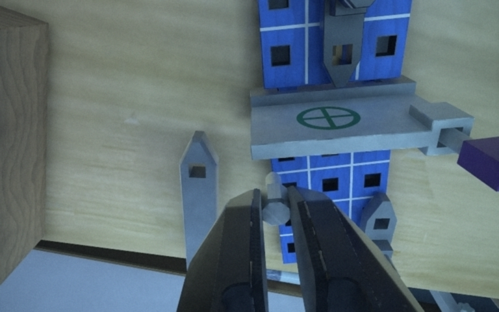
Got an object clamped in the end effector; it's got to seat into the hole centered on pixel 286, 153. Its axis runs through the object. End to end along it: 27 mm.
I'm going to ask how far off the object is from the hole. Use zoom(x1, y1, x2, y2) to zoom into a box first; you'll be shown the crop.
zoom(200, 120, 330, 250)
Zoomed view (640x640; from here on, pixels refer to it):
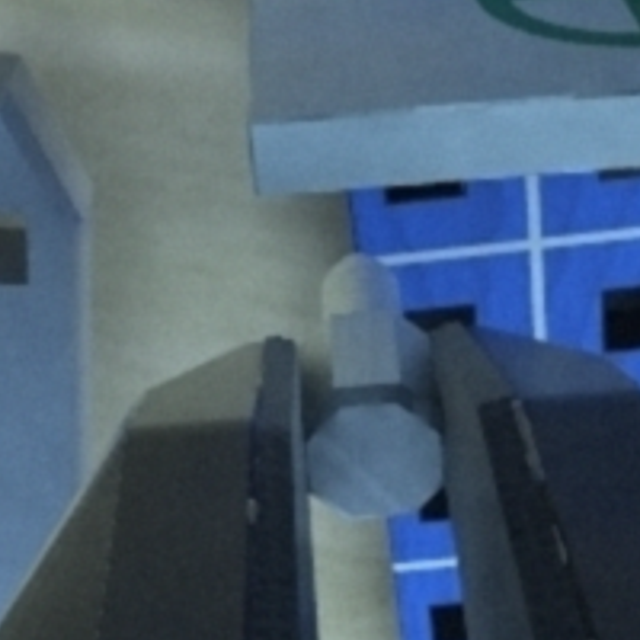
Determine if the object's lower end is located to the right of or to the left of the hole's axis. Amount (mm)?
left, 7.4 mm
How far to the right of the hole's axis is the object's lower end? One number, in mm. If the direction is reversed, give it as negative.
-7.4
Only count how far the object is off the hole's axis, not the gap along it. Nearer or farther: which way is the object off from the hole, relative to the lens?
Nearer
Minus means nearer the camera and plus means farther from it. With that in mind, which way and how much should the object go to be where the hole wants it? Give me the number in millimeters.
+4.7 mm
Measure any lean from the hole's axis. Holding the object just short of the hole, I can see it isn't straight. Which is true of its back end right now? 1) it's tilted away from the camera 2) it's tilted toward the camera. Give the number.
2
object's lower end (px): (358, 274)
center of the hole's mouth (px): (423, 165)
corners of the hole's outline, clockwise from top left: (381, 135), (458, 126), (464, 193), (388, 202)
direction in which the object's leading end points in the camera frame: [0.04, -0.41, 0.91]
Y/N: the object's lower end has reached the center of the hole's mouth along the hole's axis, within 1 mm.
no
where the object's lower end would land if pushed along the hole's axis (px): (344, 136)
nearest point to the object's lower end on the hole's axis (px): (451, 306)
